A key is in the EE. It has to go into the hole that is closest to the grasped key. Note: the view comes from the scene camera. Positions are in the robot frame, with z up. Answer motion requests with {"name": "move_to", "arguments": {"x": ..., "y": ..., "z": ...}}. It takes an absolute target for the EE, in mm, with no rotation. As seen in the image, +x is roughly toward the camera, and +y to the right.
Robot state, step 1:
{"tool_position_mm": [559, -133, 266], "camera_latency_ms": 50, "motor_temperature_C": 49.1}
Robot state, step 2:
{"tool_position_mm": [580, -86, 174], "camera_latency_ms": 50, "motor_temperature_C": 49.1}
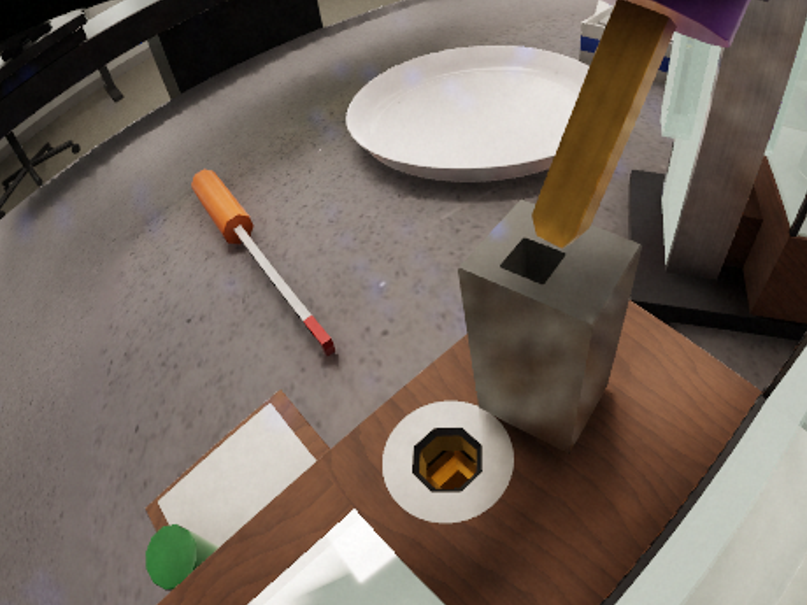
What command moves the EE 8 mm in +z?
{"name": "move_to", "arguments": {"x": 580, "y": -86, "z": 182}}
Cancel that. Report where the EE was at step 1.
[559, -133, 266]
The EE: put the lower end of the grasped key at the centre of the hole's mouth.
{"name": "move_to", "arguments": {"x": 576, "y": -88, "z": 166}}
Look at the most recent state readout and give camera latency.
50 ms
